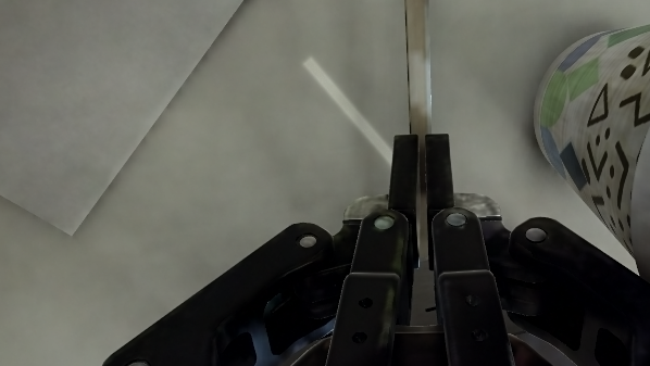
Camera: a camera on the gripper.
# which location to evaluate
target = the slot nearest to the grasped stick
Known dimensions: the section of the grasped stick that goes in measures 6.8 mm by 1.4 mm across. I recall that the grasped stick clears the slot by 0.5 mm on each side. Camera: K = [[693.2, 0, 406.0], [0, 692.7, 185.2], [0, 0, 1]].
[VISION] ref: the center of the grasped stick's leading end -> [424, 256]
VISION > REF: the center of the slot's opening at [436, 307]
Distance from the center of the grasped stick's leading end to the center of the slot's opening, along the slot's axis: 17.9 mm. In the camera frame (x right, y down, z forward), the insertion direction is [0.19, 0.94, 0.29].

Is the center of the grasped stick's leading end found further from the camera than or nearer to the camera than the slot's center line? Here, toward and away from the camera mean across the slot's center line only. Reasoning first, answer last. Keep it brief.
Leading end at [424, 256], slot at [436, 307]
Gap along the axis ≈ 17.9 mm
Pushed straight in, it lands at [434, 305]
Its miss has a component of 2.9 px further from the camera
Scale that way ≈ 1.41 px/mm
Offset = 2.9 / 1.41 = 2.1 mm
Answer: Further
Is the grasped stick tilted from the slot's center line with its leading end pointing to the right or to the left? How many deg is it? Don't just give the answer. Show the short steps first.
Leading end at [424, 256]
50 mm back along its center line: [420, 106]
If it were straight, that would be at [394, 105]
The difference has a component of 24.5 px to the right
At about 3.36 px/mm, that's 24.5 / 3.36 = 7.3 mm
Its rear end leans asin(7.3 / 50) = 8° that way, so its leading end points to the left
Answer: Left, 8 deg
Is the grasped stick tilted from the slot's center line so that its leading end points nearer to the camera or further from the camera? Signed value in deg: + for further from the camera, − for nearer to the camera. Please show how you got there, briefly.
If it were straight, the grasped stick would be seen about 67° from end-on
It's seen about 61° from end-on
Its rear end leans 67 - 61 = 6° nearer to the camera, so its leading end points further from the camera
Answer: 6
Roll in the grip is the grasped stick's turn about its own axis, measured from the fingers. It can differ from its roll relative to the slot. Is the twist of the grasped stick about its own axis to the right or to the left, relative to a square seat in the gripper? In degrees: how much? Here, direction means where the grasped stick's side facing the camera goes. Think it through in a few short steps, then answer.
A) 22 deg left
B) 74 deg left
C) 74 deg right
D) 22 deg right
Across its leading end, its midline runs from [414, 258] to [434, 254]
Square in the fingers, that would run from [414, 256] to [435, 256]
So it's rolled about 22° to the right
Answer: D
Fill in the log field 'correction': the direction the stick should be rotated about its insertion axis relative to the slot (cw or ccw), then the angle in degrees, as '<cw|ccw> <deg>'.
cw 9
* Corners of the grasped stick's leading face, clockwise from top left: [414, 257], [433, 253], [435, 255], [415, 259]
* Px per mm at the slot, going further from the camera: 1.4
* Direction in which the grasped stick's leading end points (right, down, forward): [0.04, 0.92, 0.39]
